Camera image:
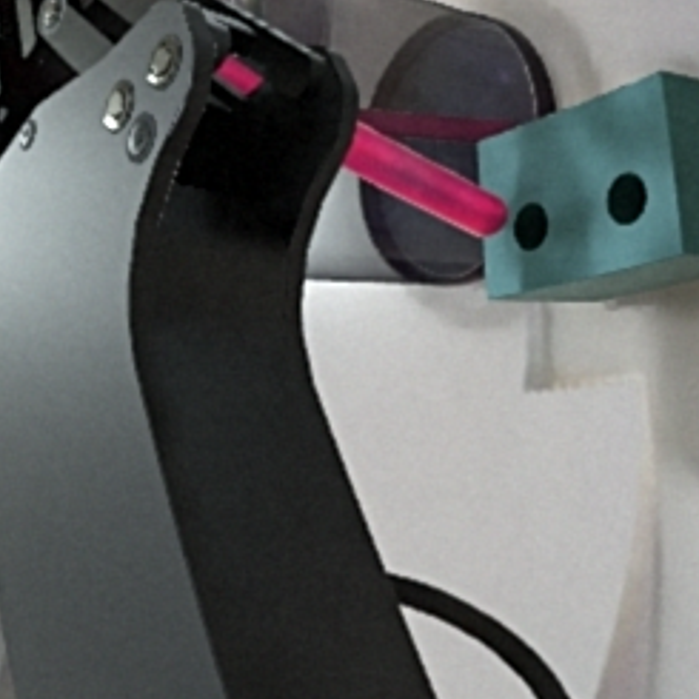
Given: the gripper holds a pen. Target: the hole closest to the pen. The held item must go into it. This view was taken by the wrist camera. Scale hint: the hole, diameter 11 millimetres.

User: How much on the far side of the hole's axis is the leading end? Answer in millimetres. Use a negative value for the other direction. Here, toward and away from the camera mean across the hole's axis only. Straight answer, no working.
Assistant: 3

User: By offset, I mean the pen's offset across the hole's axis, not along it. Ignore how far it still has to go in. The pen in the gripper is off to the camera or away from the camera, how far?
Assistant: Away from the camera, 3 mm.

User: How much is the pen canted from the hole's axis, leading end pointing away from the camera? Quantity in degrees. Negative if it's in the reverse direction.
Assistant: -8

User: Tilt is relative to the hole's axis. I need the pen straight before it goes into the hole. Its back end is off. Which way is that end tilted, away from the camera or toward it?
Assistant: Away from the camera.

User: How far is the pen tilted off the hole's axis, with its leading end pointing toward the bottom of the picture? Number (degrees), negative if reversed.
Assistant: 18

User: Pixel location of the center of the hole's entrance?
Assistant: (530, 226)

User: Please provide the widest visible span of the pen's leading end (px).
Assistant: 41 px

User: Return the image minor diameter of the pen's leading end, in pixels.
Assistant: 22 px

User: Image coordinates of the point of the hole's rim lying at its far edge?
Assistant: (513, 225)

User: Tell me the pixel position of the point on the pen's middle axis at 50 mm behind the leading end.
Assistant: (309, 122)

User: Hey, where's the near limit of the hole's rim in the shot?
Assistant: (548, 228)

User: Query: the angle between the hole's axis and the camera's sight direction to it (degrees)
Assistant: 45 degrees

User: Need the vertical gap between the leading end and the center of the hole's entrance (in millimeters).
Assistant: 7 mm

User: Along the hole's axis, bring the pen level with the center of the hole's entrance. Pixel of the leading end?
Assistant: (521, 222)

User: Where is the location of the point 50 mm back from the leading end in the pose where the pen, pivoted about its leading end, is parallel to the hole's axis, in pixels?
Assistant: (303, 197)
